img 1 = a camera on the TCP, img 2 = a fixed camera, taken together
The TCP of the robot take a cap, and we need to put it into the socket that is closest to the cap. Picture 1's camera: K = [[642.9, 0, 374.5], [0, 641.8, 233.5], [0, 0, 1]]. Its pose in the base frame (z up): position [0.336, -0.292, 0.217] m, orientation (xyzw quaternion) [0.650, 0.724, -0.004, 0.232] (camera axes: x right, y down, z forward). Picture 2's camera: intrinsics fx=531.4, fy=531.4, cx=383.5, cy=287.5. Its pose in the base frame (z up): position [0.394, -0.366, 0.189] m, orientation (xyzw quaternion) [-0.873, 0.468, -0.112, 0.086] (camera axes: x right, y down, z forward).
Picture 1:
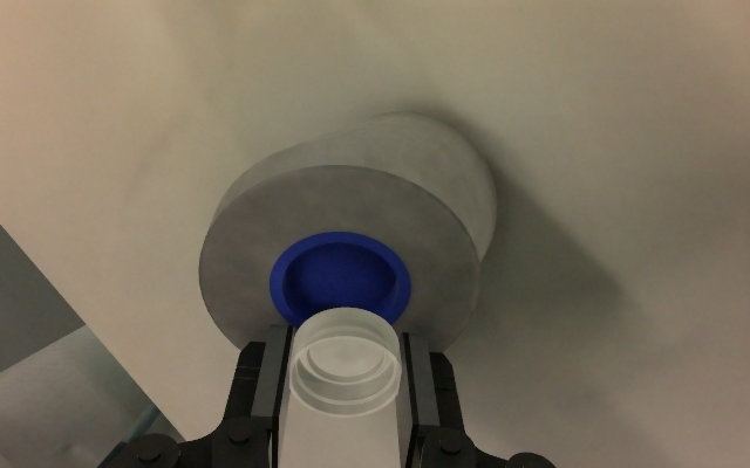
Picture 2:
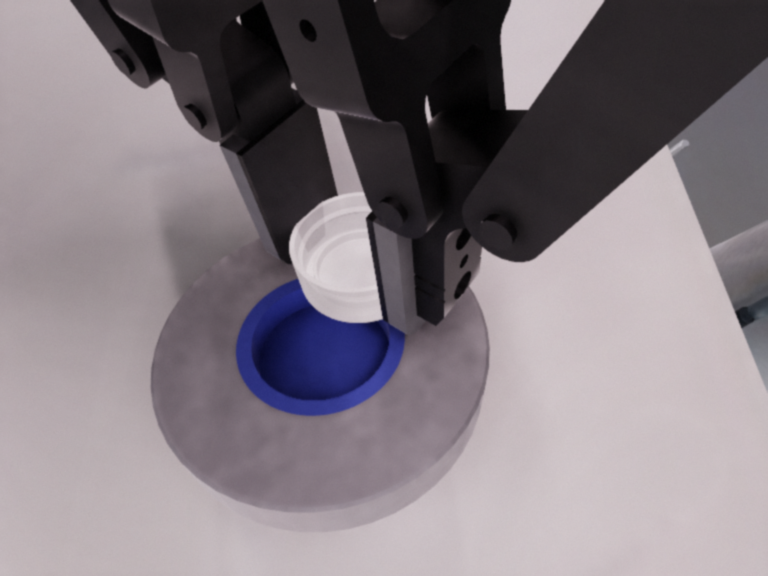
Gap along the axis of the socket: 2.0 mm

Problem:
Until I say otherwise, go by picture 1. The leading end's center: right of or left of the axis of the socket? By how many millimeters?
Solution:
2.6 mm right

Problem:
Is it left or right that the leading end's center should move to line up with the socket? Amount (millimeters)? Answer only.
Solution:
2.6 mm left
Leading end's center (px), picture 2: (362, 273)
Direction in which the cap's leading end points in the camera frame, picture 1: [-0.02, -0.55, 0.83]
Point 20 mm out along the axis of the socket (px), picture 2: (307, 283)
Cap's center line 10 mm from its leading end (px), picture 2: (358, 246)
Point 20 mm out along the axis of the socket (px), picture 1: (337, 339)
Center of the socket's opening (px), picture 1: (340, 289)
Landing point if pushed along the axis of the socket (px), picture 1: (346, 341)

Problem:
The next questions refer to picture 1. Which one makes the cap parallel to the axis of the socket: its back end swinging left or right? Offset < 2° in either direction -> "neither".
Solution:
neither
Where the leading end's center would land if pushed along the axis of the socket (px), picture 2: (363, 278)
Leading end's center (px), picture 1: (346, 346)

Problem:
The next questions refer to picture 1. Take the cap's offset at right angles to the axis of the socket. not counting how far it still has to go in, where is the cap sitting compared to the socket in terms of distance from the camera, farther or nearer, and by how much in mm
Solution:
farther, 20.2 mm

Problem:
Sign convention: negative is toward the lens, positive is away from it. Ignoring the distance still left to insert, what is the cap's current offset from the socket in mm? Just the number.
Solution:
20.2

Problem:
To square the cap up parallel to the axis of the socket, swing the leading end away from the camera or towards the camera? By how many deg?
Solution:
1° towards
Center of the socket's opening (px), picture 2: (320, 337)
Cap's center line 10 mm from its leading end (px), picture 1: (345, 371)

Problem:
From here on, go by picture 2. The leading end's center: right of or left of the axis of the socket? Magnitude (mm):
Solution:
12.8 mm right

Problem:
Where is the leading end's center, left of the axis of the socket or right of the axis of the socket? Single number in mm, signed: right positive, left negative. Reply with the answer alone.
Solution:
12.8
